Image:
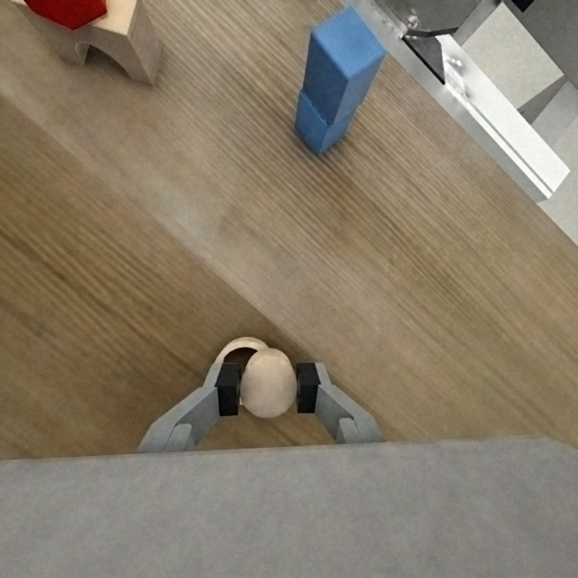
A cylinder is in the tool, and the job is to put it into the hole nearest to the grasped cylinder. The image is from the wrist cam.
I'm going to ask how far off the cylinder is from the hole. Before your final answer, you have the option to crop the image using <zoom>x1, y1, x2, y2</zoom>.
<zoom>160, 300, 350, 490</zoom>
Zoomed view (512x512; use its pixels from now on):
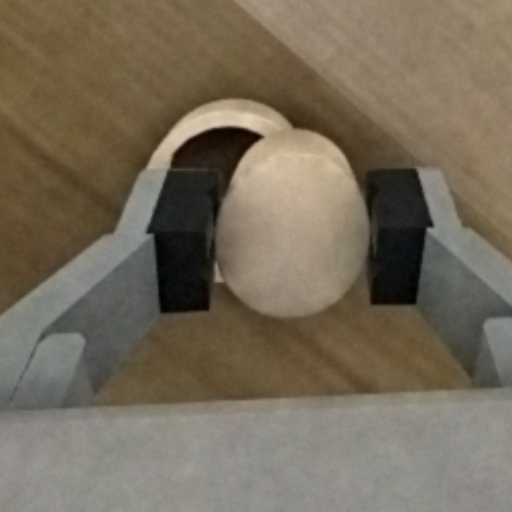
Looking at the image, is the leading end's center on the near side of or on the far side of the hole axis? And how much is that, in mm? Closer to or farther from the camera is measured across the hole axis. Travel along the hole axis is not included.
near side, 3.8 mm
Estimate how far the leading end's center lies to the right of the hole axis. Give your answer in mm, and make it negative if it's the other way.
15.6
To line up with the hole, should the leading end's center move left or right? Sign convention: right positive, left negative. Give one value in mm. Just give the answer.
-15.6
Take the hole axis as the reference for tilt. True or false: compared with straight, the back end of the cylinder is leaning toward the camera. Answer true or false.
true
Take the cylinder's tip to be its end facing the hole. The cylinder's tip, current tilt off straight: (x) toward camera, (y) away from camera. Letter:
y
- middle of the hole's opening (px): (226,196)
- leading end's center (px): (293,191)
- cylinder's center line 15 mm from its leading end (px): (293,211)
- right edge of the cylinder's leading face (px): (353,197)
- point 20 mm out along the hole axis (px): (213,235)
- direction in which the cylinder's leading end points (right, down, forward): [-0.10, 0.13, 0.99]
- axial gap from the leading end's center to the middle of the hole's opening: 2.3 mm
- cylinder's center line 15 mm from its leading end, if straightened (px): (293,218)
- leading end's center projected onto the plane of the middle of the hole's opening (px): (293,187)
